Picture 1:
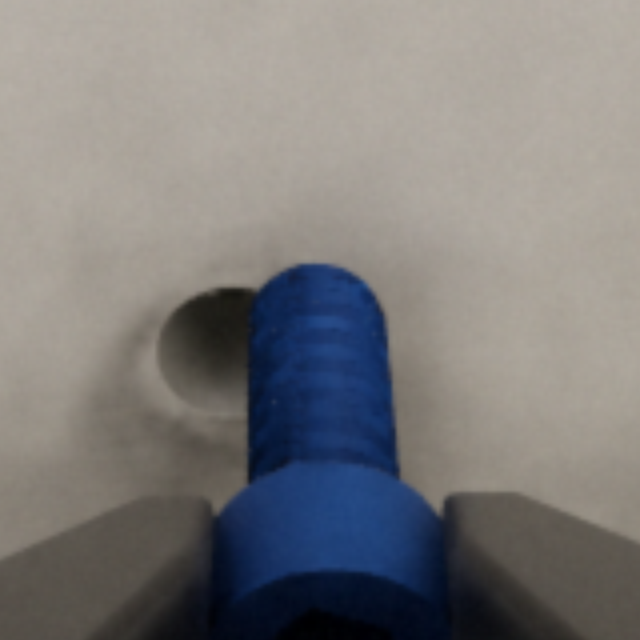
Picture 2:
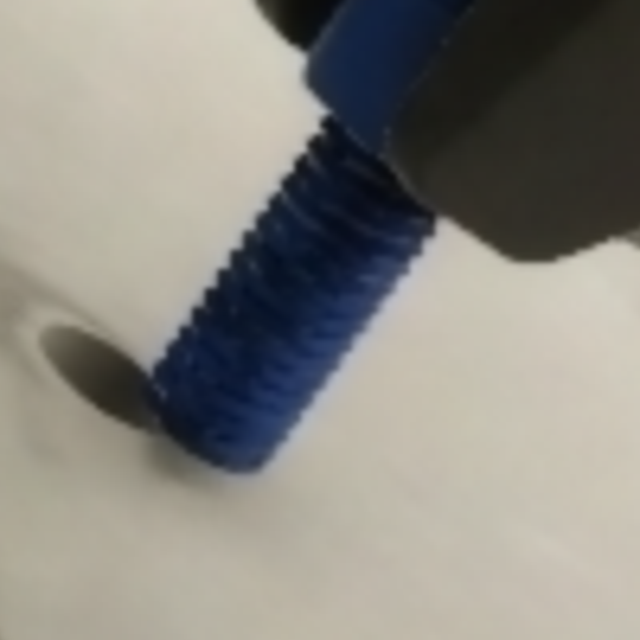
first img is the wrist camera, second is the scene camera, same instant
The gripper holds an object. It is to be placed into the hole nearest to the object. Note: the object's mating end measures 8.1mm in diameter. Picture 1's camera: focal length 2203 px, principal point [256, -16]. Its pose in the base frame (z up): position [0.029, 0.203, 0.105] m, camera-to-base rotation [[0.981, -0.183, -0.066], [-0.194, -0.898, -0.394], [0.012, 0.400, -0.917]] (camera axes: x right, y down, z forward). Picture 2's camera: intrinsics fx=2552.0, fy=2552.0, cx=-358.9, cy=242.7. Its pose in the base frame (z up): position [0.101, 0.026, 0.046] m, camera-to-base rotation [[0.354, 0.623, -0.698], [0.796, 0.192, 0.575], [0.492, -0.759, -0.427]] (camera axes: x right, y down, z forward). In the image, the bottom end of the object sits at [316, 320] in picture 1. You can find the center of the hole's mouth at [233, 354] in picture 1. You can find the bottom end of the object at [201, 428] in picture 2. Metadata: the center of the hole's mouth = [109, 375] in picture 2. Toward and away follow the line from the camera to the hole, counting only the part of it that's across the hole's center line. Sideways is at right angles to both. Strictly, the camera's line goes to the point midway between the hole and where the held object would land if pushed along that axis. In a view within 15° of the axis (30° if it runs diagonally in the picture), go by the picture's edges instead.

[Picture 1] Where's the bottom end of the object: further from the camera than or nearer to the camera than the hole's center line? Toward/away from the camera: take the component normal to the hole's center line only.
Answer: Nearer
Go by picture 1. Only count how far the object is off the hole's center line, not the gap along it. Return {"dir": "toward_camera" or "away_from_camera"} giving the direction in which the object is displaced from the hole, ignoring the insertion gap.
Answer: {"dir": "toward_camera"}
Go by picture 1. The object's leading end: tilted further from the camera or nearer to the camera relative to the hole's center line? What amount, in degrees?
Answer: Nearer, 4°
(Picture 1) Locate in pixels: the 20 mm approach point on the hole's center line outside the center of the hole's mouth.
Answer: [234, 567]
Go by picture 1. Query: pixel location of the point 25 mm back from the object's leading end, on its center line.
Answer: [329, 625]
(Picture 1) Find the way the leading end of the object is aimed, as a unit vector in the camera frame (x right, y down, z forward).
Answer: [0.00, -0.46, 0.89]
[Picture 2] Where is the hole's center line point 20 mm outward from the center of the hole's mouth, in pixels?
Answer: [325, 96]
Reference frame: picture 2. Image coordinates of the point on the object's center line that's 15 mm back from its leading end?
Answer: [352, 212]
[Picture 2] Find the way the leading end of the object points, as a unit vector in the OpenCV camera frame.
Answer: [-0.43, 0.78, 0.45]
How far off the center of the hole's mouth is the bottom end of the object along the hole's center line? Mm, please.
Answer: 1.5 mm
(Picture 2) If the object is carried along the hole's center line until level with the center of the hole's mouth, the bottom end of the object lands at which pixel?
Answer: [185, 448]
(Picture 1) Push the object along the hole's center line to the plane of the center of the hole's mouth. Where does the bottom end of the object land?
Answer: [315, 306]
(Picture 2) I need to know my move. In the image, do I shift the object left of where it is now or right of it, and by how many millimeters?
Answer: Left of it, 5.7 mm
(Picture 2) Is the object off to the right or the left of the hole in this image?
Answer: The right
